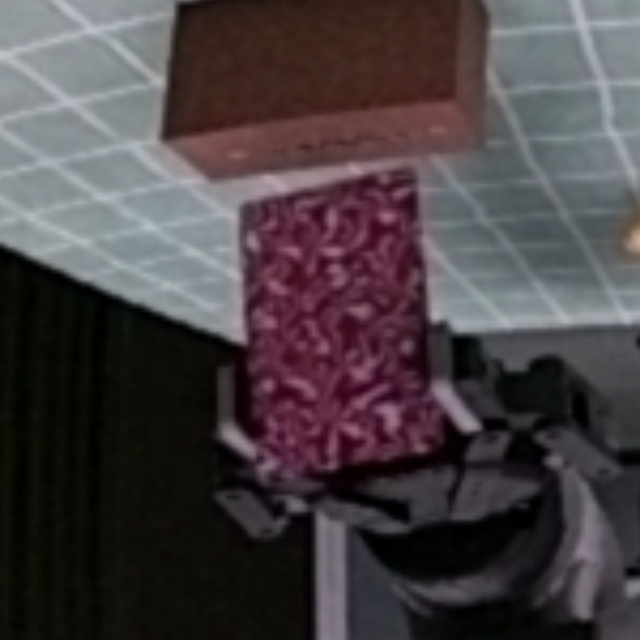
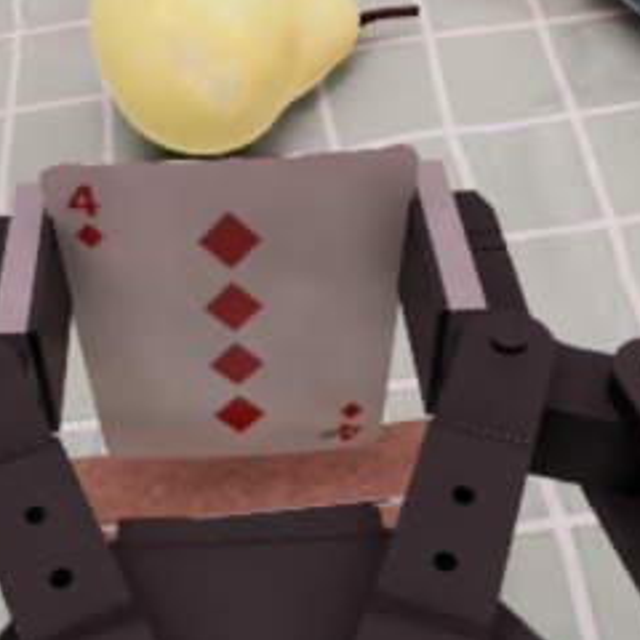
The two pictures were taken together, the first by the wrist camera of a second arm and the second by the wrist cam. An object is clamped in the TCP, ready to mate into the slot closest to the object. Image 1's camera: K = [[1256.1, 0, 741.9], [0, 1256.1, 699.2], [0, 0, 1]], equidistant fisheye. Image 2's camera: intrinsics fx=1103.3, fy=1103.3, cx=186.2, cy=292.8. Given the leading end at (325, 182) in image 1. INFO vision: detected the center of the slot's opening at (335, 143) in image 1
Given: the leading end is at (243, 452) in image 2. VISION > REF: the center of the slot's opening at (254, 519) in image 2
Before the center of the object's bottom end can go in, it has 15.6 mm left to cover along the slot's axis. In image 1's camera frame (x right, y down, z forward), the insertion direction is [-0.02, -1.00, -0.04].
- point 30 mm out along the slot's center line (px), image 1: (330, 235)
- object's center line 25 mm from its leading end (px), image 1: (330, 260)
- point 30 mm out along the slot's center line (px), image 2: (233, 448)
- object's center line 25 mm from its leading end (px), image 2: (239, 386)
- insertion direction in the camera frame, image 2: [0.18, 0.61, 0.77]
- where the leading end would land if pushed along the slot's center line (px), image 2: (253, 488)
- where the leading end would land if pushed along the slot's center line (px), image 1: (328, 134)
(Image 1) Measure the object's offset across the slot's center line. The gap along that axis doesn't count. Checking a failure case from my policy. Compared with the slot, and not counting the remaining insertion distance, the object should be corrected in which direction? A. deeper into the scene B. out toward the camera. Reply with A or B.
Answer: A
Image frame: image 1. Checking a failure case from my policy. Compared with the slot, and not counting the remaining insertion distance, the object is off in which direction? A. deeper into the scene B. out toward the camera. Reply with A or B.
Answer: B
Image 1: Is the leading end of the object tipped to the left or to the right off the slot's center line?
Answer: left
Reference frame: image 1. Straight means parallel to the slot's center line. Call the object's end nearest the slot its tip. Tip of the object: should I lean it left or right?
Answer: Right.
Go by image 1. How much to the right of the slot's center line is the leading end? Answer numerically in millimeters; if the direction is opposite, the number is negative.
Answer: -2.3
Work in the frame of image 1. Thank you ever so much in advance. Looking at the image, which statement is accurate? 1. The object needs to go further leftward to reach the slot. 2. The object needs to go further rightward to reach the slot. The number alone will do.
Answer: 2
